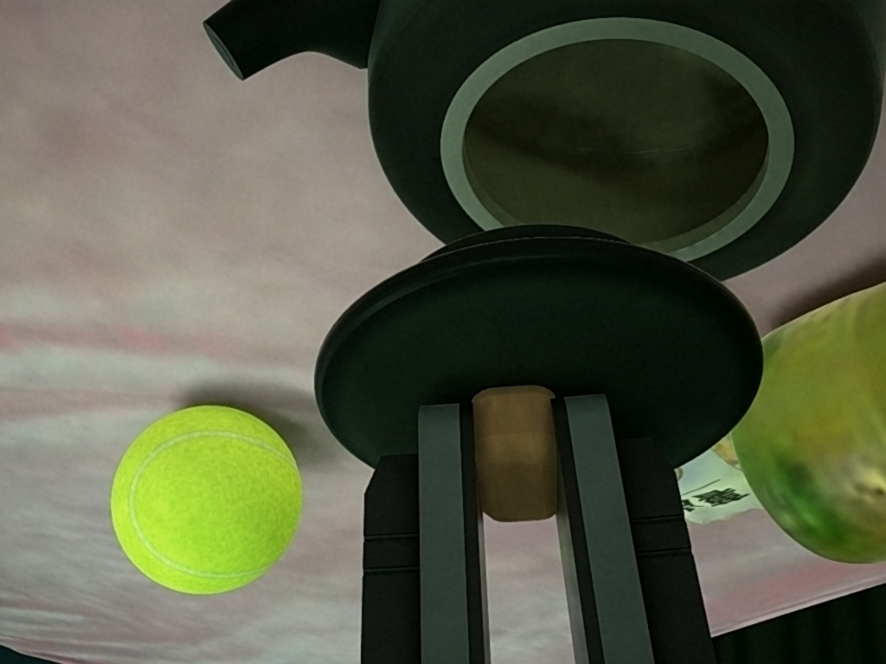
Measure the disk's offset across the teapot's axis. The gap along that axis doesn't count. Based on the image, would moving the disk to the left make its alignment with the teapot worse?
Yes
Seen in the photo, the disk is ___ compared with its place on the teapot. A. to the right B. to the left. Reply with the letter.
B
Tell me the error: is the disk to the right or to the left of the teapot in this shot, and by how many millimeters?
To the left, 10.6 millimeters
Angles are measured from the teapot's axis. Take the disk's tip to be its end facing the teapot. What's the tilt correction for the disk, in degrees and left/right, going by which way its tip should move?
8.3° right
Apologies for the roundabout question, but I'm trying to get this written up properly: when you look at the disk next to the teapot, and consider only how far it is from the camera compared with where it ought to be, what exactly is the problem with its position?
It's too close to the camera
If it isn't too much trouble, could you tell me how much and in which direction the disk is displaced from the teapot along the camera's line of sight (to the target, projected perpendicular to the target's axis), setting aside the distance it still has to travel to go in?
4.5 mm toward the camera
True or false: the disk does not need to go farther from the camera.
False
